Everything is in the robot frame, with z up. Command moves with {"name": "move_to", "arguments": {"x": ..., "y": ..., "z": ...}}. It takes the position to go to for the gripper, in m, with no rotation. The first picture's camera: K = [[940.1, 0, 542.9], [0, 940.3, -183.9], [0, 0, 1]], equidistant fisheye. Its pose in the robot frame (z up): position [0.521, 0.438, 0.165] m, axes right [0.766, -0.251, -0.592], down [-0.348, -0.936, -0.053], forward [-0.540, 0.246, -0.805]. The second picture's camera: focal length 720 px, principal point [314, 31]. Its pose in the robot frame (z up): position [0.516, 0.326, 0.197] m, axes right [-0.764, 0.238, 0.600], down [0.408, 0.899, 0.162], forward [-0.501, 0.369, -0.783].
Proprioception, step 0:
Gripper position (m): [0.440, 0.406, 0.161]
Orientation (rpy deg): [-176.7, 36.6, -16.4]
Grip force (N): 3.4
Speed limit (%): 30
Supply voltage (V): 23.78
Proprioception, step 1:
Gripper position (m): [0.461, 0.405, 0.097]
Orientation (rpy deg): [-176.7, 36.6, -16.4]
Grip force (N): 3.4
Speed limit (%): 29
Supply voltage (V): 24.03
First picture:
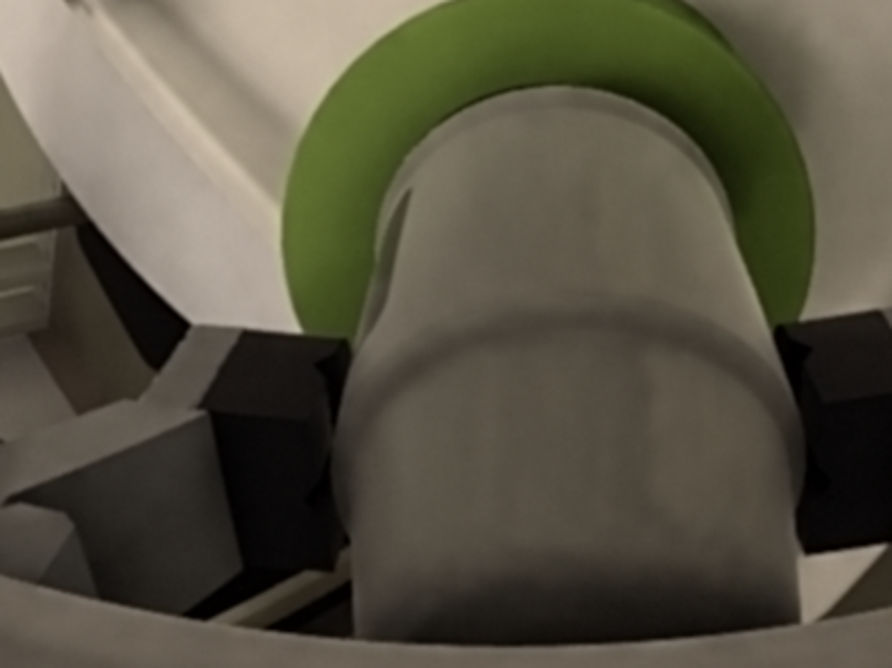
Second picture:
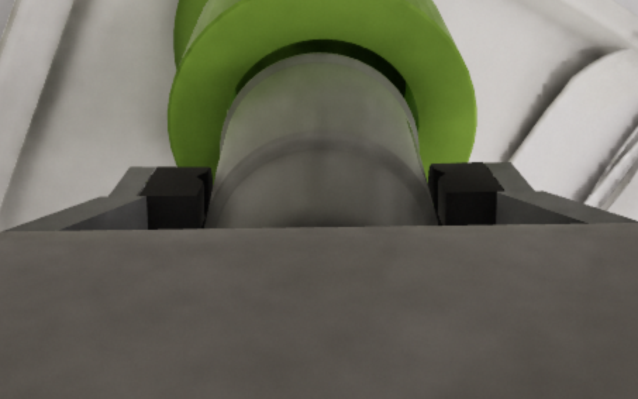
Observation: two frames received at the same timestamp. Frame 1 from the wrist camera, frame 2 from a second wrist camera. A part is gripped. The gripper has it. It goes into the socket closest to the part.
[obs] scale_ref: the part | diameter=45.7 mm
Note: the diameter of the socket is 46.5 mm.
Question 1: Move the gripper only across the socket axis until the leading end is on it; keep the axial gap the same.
{"name": "move_to", "arguments": {"x": 0.460, "y": 0.404, "z": 0.098}}
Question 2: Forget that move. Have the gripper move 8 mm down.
{"name": "move_to", "arguments": {"x": 0.461, "y": 0.405, "z": 0.089}}
